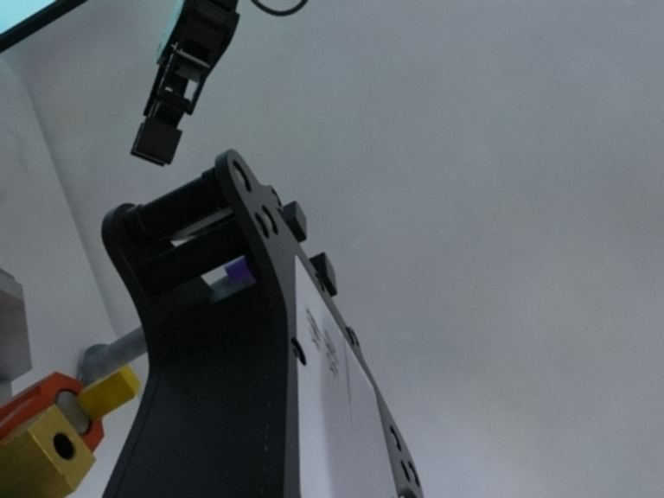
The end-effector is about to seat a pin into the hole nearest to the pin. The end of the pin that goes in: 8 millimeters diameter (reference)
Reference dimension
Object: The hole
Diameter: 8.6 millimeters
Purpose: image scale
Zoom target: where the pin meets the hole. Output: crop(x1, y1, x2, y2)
crop(0, 268, 230, 498)
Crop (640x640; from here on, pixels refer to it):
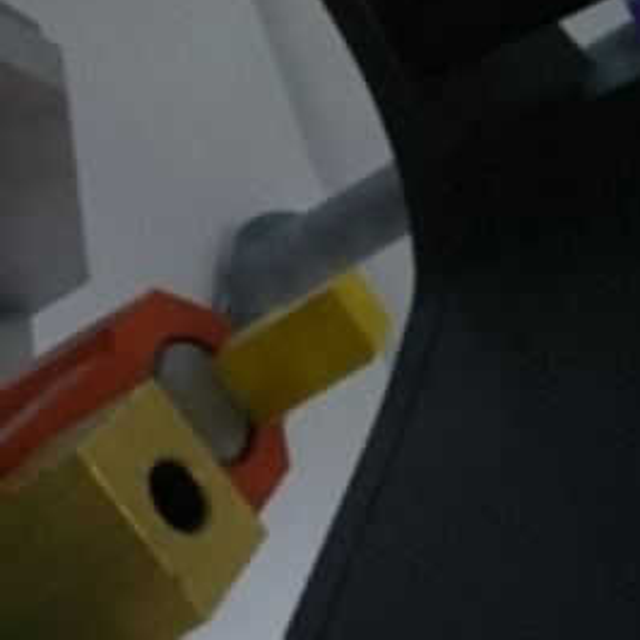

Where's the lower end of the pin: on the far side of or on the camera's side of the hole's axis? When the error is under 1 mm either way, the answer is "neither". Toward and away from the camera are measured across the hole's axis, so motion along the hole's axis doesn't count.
Camera's side

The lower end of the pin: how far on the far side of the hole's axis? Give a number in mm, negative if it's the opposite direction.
-8.0

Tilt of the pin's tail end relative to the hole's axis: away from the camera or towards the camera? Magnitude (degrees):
Away, 7.3°

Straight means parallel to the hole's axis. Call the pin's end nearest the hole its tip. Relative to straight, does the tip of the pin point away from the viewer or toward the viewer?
toward

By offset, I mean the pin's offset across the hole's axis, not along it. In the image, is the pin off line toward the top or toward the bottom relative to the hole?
Toward the top

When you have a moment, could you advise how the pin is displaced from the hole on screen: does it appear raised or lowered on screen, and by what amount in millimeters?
Raised, 15.8 mm

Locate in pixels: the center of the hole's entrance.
(180, 494)

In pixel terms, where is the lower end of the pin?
(237, 294)

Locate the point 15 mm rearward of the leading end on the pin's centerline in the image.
(360, 221)

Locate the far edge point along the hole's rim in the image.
(199, 480)

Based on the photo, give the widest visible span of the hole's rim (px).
77 px

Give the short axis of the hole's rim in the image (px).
48 px

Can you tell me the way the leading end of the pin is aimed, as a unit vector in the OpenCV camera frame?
[-0.85, 0.51, -0.13]

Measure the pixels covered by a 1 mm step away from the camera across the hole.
5.5

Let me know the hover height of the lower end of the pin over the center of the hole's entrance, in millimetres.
21.6 mm

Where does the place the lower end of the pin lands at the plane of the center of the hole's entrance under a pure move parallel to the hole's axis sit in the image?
(68, 397)

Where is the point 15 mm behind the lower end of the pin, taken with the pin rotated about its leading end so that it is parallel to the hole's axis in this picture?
(354, 223)
